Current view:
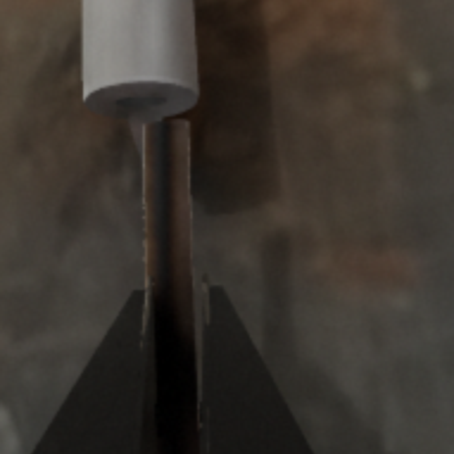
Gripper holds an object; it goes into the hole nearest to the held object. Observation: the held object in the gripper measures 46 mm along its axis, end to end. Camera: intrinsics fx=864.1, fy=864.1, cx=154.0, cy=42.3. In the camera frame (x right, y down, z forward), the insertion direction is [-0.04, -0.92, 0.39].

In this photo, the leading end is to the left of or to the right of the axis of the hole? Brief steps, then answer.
Leading end at [165, 122], hole at [141, 101]
Gap along the axis ≈ 4.3 mm
Pushed straight in, it lands at [163, 82]
Its miss has a component of 23.2 px to the right
Scale that way ≈ 9.48 px/mm
Offset = 23.2 / 9.48 = 2.4 mm
Final answer: right

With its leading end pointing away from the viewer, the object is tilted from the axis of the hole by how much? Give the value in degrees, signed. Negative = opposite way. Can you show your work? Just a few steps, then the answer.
If it were straight, the object would be seen about 72° from end-on
It's seen about 74° from end-on
Its rear end leans 74 - 72 = 2° away from the viewer, so its leading end points toward the viewer
Final answer: -2

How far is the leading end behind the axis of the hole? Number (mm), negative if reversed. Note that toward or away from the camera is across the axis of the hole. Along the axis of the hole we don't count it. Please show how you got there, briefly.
Leading end at [165, 122], hole at [141, 101]
Gap along the axis ≈ 4.3 mm
Pushed straight in, it lands at [163, 82]
Its miss has a component of 18.2 px toward the viewer
Scale that way ≈ 3.24 px/mm
Offset = 18.2 / 3.24 = 5.6 mm
Final answer: -5.6
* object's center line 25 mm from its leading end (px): [175, 389]
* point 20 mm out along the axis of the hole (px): [147, 291]
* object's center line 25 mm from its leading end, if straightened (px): [177, 389]
